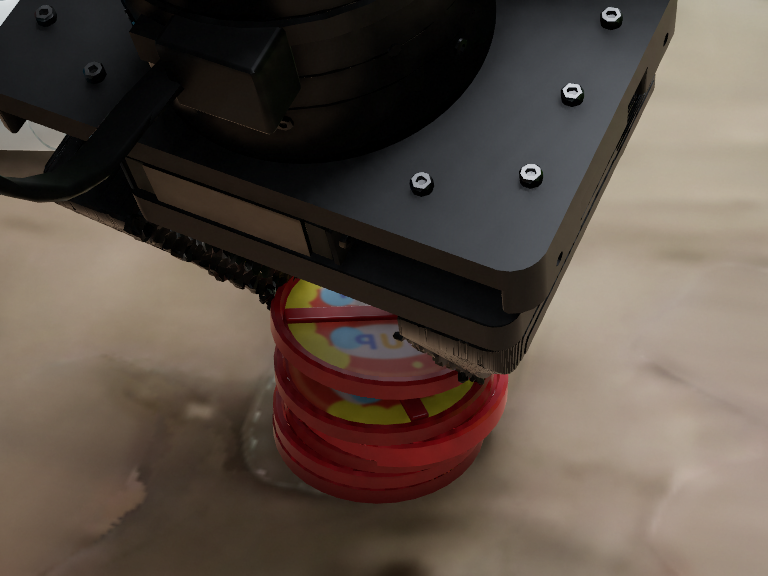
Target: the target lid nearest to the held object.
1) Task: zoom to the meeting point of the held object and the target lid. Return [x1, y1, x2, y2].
[180, 180, 570, 570]
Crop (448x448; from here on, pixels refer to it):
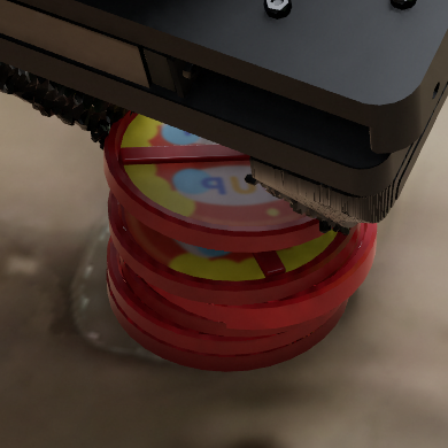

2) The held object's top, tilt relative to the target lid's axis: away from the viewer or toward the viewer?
away

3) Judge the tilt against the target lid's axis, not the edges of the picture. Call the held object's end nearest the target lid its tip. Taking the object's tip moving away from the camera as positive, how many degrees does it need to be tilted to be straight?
3°

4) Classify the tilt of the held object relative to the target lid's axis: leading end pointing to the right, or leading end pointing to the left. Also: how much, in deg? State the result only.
left, 6°

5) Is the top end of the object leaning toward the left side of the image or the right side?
Right side

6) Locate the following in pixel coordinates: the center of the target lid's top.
(234, 197)

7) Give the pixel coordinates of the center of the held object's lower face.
(232, 166)

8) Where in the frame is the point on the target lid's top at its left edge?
(106, 199)

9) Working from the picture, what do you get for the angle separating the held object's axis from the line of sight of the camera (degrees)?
52°

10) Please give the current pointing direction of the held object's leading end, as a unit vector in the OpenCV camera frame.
[-0.09, 0.80, 0.59]

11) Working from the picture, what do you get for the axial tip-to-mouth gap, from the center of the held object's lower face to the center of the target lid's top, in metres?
0.0078 m

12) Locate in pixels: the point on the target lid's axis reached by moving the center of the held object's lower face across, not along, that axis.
(234, 167)

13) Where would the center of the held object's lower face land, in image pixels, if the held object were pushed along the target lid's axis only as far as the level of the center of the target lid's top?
(232, 196)
